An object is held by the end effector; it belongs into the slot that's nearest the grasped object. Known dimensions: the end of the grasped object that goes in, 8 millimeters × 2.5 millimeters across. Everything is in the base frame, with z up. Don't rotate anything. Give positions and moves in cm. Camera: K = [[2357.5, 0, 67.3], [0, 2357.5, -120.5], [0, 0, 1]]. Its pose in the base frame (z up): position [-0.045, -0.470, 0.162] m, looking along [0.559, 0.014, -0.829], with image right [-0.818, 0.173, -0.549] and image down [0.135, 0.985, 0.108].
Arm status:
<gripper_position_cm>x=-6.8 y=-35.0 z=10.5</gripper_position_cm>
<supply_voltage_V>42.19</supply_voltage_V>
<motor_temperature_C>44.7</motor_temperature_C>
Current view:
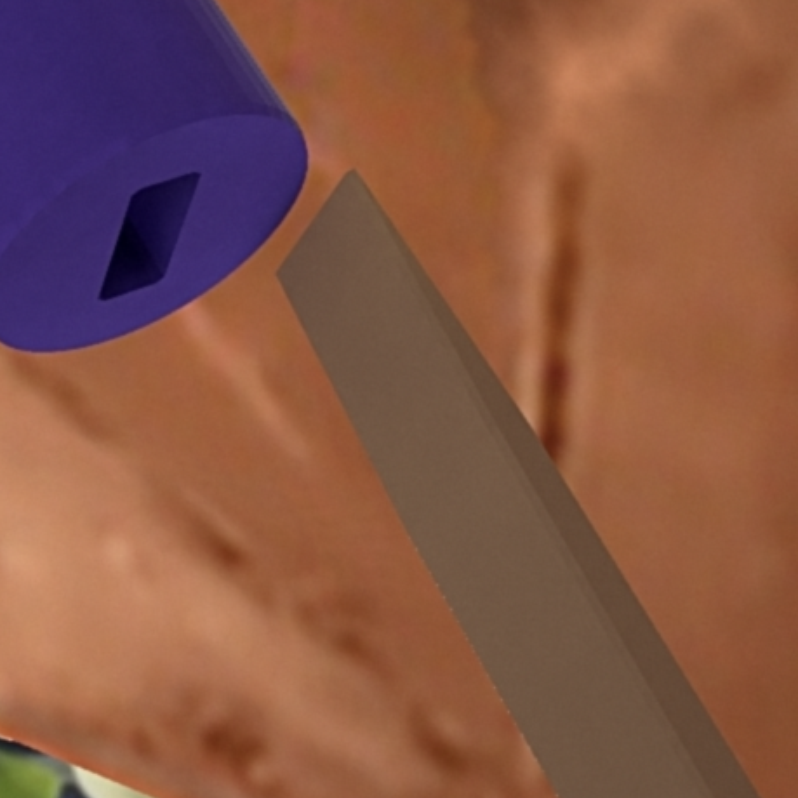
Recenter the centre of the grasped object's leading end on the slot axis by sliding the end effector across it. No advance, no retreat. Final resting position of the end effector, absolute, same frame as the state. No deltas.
x=-6.3 y=-34.9 z=11.1
